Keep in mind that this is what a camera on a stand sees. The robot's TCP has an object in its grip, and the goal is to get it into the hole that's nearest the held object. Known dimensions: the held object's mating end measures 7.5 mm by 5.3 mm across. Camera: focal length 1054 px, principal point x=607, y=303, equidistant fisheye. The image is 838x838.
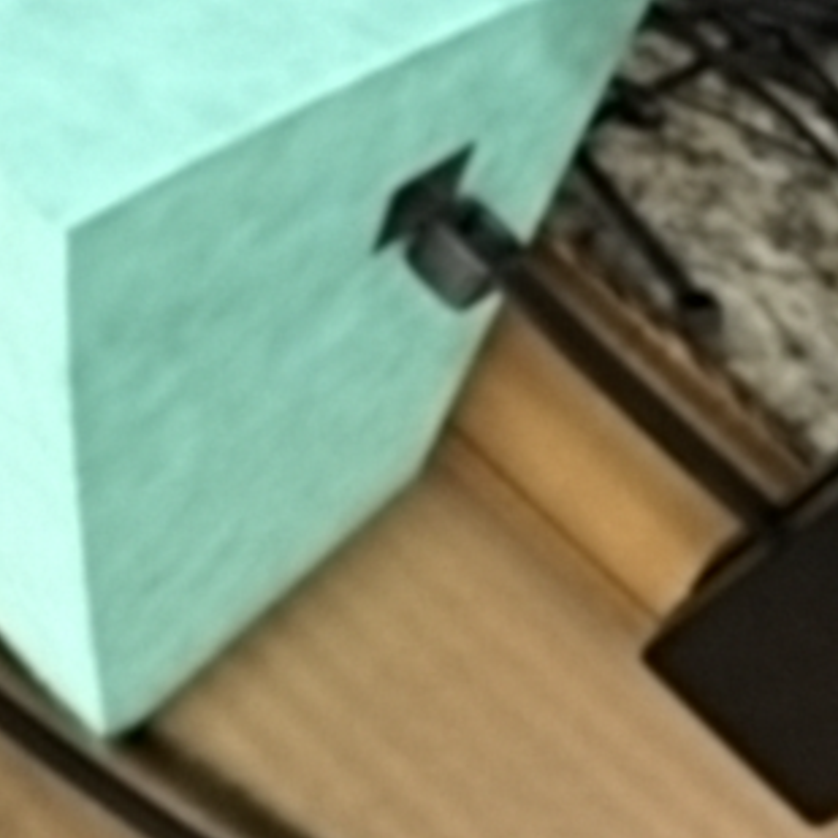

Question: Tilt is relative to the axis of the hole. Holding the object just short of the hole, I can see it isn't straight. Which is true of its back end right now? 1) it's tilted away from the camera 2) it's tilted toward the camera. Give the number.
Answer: 1
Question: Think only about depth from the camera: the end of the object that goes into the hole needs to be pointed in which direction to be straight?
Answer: Away from the camera
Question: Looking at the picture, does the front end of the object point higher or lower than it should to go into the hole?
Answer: higher
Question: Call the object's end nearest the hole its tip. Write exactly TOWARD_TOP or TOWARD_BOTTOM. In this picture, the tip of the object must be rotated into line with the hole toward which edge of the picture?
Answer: TOWARD_BOTTOM
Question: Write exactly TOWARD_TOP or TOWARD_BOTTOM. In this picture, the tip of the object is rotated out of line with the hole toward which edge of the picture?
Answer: TOWARD_TOP
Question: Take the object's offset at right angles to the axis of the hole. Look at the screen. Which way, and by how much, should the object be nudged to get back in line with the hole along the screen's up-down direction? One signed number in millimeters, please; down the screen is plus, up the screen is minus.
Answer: -1.0 mm
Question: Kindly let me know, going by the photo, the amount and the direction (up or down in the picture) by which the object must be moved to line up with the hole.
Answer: Up, 1.0 mm
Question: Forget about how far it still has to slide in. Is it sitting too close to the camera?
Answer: No
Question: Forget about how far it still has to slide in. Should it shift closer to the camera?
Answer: Yes
